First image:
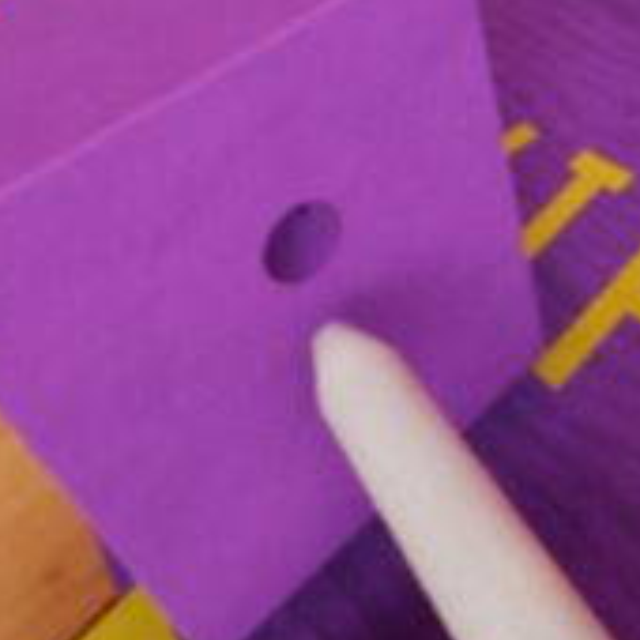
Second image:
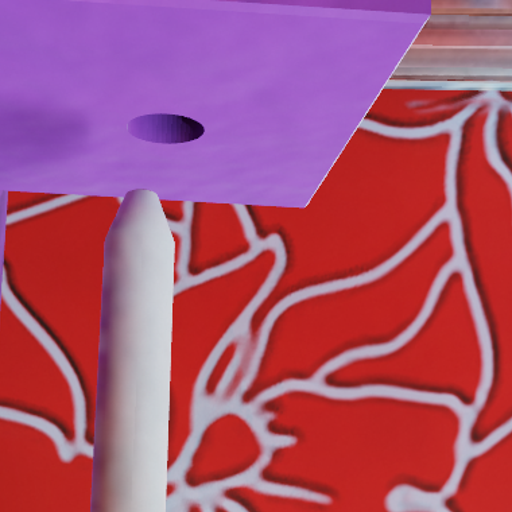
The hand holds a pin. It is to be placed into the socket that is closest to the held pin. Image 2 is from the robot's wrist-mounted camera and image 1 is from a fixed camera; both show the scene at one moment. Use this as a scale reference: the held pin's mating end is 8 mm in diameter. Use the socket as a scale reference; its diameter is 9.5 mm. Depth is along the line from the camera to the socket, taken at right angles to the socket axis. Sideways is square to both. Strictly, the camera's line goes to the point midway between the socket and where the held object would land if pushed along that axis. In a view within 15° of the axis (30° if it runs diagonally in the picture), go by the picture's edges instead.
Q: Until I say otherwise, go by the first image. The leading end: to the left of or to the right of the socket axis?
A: Left
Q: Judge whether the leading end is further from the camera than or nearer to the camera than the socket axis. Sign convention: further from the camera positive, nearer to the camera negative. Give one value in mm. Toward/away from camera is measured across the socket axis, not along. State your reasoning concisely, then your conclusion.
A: The first image: leading end at (330, 337), socket at (304, 242)
The second image: leading end at (141, 194), socket at (165, 129)
Let g be the gap along the axis, d the offset away from the first image's camera, and s the offset to the right in the first image
s ≈ -4.5 mm
In the first image it looks 7.6 mm out along the axis: 0.71 g + 0.7 d + 0.03 s = 7.6
In the second image it looks -2.4 mm across the axis (right is positive): -0.97 d + 0.23 s = -2.4
Solving: g = 9.5 mm, d = 1.4 mm
So: +1.4
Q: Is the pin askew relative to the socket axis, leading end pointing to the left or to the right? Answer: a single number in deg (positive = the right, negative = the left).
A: +7
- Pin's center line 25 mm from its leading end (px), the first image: (494, 583)
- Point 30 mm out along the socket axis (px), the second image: (153, 375)
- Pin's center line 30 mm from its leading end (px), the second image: (130, 450)
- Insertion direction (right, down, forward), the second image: [0.05, -0.99, 0.12]
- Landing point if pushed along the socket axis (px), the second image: (145, 115)
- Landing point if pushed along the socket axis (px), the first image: (279, 282)
